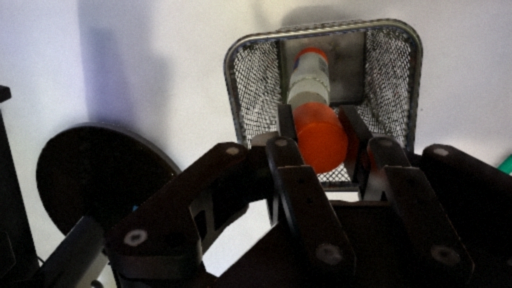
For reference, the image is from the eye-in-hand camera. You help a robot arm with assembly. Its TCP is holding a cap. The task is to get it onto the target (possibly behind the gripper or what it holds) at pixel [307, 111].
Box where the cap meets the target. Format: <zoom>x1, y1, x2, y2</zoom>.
<zoom>260, 70, 370, 180</zoom>
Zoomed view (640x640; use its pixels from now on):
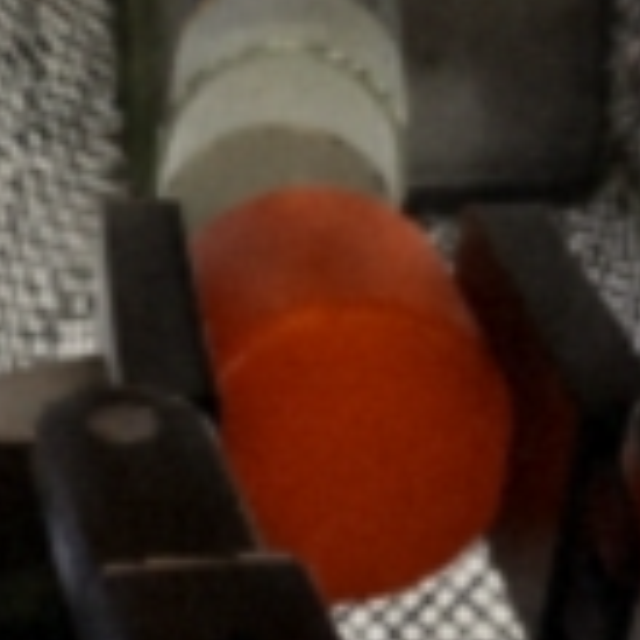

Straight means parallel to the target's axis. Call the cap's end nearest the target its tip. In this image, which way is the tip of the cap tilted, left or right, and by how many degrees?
Left, 9 degrees

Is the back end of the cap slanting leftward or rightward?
It slants rightward.

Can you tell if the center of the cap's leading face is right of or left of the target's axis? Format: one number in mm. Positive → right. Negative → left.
3

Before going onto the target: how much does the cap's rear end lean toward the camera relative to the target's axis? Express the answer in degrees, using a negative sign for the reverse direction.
2

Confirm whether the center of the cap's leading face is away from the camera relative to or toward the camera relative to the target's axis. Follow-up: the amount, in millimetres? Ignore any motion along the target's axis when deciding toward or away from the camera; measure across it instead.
away, 1 mm
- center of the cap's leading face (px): (301, 331)
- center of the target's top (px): (275, 238)
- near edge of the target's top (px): (282, 121)
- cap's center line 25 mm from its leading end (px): (347, 462)
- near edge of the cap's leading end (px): (309, 185)
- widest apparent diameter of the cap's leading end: 311 px
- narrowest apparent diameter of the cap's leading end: 274 px
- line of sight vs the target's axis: 23°
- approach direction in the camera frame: [0.16, -0.49, 0.86]
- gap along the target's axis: 19 mm
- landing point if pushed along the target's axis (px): (304, 247)
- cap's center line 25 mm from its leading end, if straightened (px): (295, 471)
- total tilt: 9°
